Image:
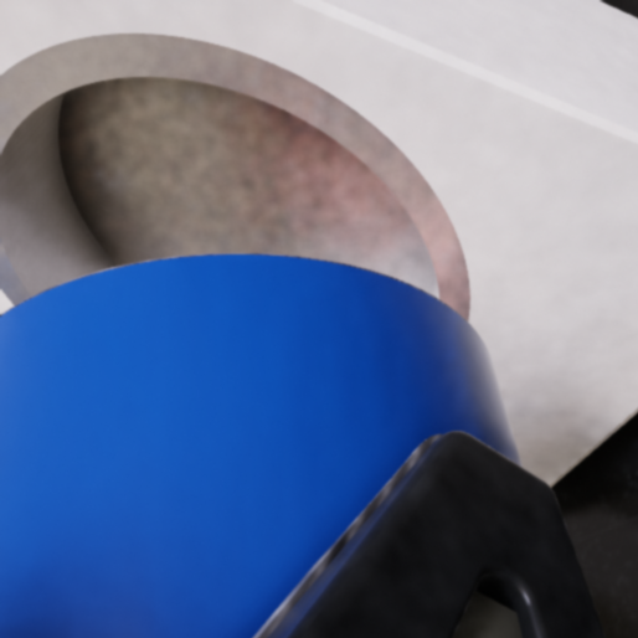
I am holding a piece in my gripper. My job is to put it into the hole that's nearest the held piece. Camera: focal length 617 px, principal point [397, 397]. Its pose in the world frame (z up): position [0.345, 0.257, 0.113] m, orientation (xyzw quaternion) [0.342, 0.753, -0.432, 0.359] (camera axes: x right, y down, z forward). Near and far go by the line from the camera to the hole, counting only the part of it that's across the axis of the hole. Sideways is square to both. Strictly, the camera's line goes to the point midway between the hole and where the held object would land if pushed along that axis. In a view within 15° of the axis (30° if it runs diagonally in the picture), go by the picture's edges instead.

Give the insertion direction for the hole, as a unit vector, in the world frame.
[-0.55, -0.83, 0.00]
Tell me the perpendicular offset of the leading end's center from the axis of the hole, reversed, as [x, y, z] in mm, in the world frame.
[4.7, -3.1, 11.2]
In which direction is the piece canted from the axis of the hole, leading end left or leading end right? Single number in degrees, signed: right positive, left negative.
-18
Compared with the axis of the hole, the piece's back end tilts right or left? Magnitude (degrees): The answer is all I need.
18° right
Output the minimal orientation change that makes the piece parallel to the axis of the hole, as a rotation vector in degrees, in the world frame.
[15, -10, -1]
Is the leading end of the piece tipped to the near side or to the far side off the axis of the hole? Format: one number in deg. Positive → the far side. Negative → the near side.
-1
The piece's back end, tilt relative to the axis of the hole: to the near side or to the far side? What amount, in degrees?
1° to the far side
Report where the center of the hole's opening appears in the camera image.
[225, 296]
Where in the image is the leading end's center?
[250, 426]
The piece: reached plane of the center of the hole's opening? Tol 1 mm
no
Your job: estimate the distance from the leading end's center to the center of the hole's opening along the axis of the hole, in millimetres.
29
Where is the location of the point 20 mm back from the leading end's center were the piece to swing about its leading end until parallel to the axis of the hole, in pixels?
[215, 535]
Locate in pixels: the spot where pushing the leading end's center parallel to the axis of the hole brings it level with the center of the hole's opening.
[288, 306]
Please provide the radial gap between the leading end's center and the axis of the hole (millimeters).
13
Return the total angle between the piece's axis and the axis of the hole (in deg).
18
